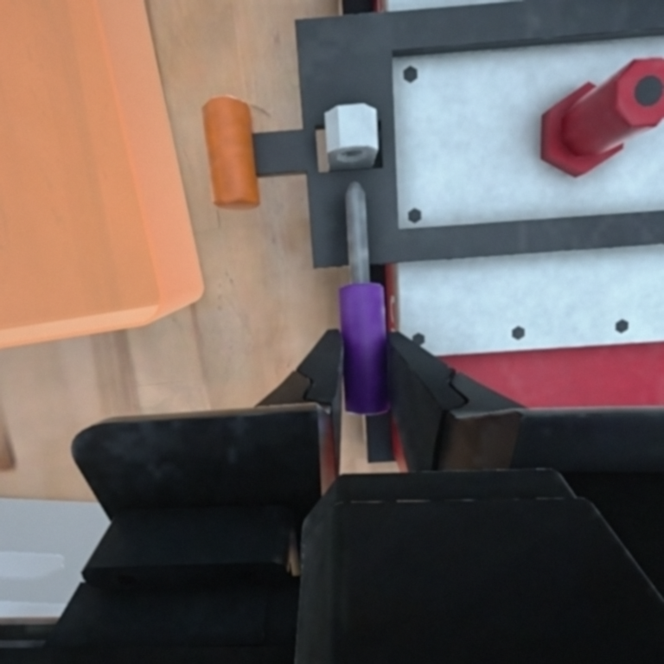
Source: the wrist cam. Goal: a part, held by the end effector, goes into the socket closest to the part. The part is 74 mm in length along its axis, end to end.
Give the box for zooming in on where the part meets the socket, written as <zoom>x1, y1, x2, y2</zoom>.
<zoom>220, 110, 410, 300</zoom>
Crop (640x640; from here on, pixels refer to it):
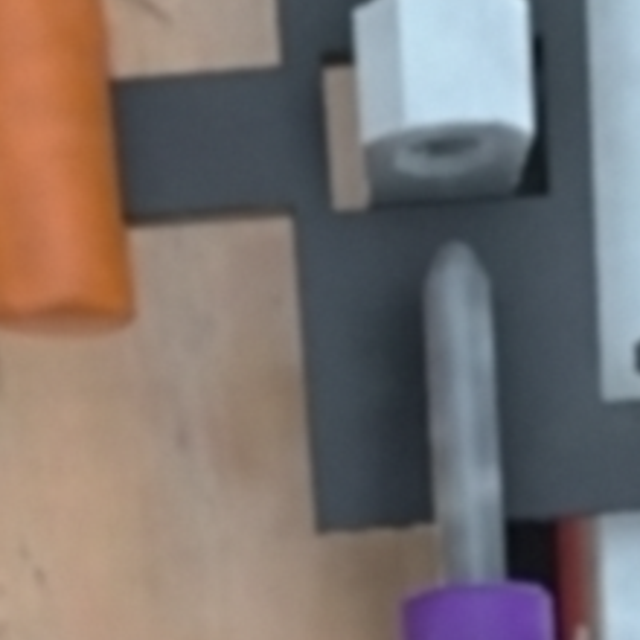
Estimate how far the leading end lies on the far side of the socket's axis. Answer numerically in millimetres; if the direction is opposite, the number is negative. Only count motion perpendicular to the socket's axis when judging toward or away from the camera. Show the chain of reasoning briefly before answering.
Leading end at (454, 247), socket at (445, 156)
Gap along the axis ≈ 8.9 mm
Pushed straight in, it lands at (448, 149)
Its miss has a component of 5.9 px towards the camera
Scale that way ≈ 3.66 px/mm
Offset = 5.9 / 3.66 = 1.6 mm
Answer: -1.6
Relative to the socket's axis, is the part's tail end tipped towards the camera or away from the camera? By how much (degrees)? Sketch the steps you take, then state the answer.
If it were straight, the part would be seen about 76° from end-on
It's seen about 64° from end-on
Its tail end leans 76 - 64 = 12° towards the camera, so its leading end points away from the camera
Answer: Towards, 12°
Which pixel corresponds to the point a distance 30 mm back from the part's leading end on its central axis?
(470, 552)
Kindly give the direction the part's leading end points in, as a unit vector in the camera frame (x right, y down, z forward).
[-0.05, -1.00, 0.05]
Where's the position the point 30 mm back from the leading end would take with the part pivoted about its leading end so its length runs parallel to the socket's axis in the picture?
(471, 558)
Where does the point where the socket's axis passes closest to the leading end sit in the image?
(451, 252)
